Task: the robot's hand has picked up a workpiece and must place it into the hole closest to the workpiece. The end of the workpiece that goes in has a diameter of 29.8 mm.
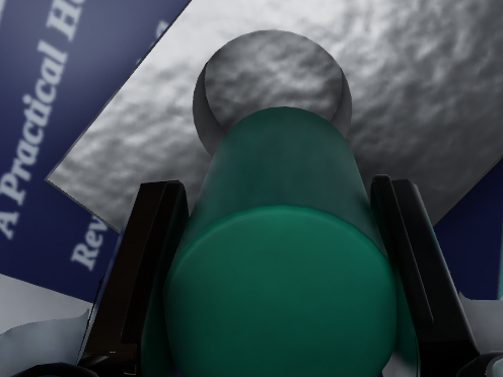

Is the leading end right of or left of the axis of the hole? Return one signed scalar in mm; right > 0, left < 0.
2
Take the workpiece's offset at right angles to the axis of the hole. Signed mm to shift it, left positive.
2 mm
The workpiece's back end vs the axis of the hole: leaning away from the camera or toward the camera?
Toward
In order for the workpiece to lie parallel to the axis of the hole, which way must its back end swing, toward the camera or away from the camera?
Away
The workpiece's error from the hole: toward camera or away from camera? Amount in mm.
Away from camera, 14 mm.
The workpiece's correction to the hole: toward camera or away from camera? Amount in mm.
Toward camera, 14 mm.
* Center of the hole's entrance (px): (272, 110)
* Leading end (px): (284, 176)
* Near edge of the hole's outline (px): (272, 29)
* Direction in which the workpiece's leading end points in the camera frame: [-0.04, -0.29, 0.96]
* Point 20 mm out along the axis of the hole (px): (271, 139)
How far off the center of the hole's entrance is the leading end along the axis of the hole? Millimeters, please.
Can't tell exactly from nearly end-on: roughly 0 to 11 mm. A look from the side would help.
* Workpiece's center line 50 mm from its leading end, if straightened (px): (286, 301)
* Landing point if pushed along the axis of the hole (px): (284, 174)
